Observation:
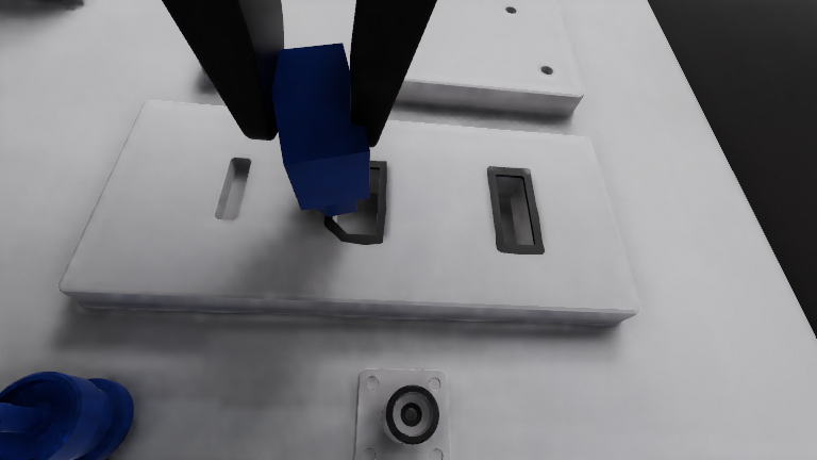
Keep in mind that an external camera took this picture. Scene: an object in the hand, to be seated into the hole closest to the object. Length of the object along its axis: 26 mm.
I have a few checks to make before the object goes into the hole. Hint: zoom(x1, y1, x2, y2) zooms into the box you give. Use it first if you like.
zoom(180, 0, 470, 290)
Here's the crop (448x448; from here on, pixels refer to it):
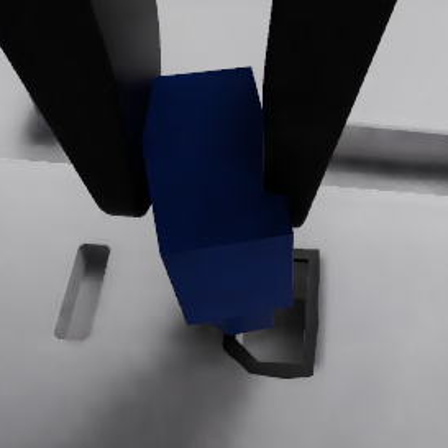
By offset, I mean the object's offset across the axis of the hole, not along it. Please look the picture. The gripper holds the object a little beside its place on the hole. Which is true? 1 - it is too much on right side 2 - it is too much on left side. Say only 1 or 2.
2
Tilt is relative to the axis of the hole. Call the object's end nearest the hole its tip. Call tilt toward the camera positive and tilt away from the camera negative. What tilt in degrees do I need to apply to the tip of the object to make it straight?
+7°
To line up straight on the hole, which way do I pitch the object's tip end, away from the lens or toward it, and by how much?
Toward the lens, 7°
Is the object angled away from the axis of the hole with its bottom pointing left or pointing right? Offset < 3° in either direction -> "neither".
neither
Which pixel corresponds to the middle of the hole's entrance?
(272, 307)
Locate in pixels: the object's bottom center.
(232, 279)
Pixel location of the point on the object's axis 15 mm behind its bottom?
(220, 216)
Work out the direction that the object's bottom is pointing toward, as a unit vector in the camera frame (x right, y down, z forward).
[-0.10, 0.36, 0.93]
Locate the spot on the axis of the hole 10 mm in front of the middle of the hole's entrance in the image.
(272, 265)
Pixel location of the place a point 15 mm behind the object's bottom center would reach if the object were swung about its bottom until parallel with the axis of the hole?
(223, 203)
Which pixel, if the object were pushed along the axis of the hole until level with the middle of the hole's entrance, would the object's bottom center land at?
(234, 303)
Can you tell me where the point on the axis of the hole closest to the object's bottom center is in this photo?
(272, 283)
